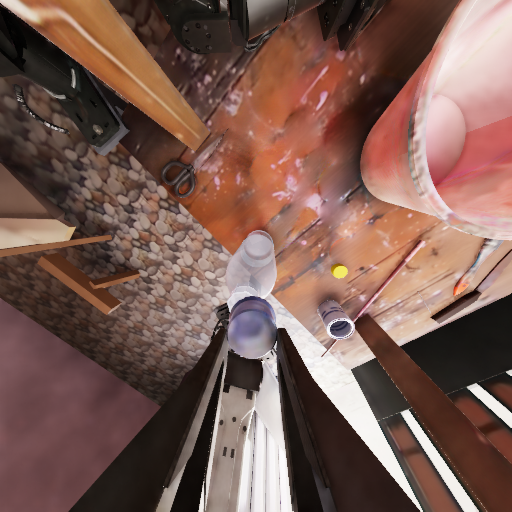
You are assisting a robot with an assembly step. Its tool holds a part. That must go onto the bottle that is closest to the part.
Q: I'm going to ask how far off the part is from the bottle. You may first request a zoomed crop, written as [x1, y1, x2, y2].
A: [210, 260, 310, 360]
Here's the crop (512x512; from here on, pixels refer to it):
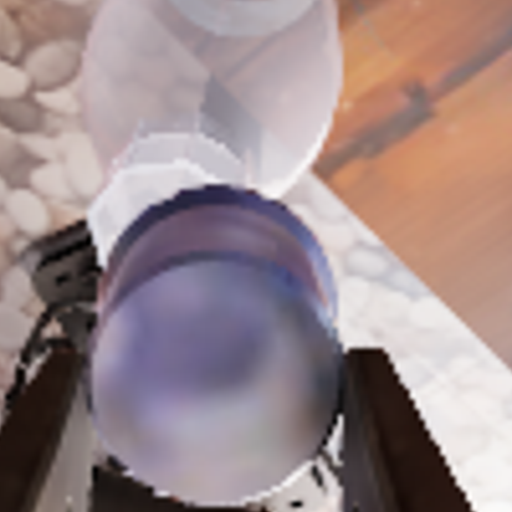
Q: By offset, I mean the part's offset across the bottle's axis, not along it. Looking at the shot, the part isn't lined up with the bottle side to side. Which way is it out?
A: Right
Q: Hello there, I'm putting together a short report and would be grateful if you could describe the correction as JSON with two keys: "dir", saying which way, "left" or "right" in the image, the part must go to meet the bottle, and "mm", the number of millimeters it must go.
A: {"dir": "left", "mm": 8.8}
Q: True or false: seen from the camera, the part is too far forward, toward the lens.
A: True
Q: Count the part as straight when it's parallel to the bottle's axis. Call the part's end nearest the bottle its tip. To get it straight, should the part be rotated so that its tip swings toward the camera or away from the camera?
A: Toward the camera
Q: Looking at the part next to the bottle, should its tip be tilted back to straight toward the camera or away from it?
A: Its tip should be tilted back toward the camera.
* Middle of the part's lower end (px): (217, 301)
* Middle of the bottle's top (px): (171, 233)
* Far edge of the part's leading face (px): (196, 415)
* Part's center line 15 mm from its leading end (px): (215, 359)
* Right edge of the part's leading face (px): (333, 323)
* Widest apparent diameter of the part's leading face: 237 px
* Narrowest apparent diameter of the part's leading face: 231 px
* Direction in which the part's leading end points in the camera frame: [-0.01, -0.04, 1.00]
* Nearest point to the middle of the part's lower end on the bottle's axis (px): (152, 305)
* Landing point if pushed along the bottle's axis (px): (227, 228)
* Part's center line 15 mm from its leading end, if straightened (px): (205, 389)
